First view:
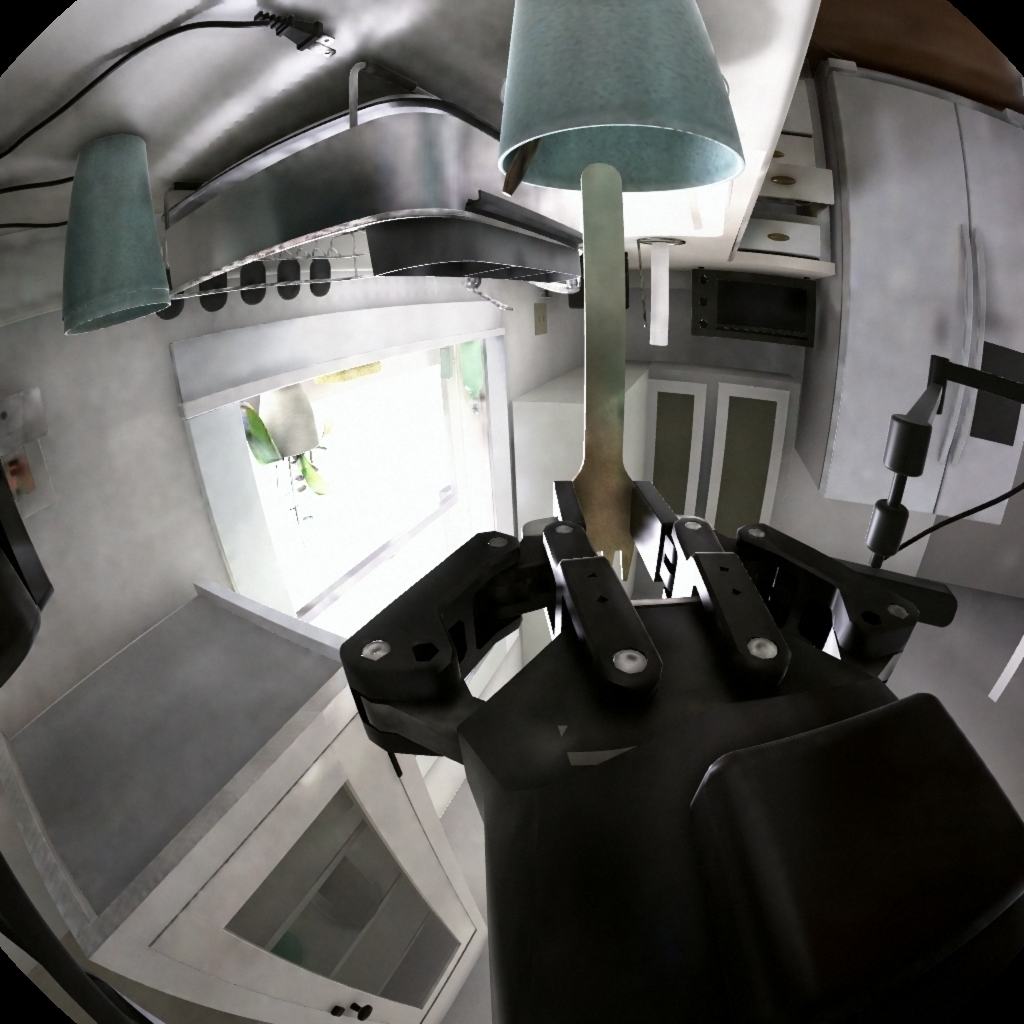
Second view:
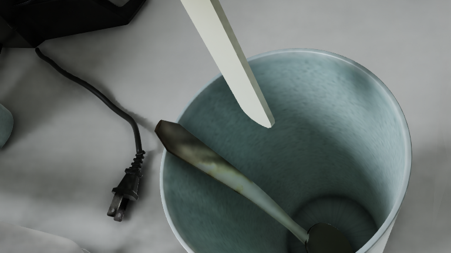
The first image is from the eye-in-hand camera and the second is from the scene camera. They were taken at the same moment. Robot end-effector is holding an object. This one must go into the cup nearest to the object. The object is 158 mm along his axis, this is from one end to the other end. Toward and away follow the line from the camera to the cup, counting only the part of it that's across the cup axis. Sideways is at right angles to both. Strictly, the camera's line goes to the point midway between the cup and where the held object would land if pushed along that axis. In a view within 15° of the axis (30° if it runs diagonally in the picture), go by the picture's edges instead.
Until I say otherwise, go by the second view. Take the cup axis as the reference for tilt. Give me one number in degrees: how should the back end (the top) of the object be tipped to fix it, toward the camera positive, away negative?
+3°
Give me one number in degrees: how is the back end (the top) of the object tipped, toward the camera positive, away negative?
-3°
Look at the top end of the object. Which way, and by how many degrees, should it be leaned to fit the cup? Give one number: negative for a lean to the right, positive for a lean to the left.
+3°
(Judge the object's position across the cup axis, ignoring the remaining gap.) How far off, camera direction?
11.5 mm too far from the camera.
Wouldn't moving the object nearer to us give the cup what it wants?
Yes
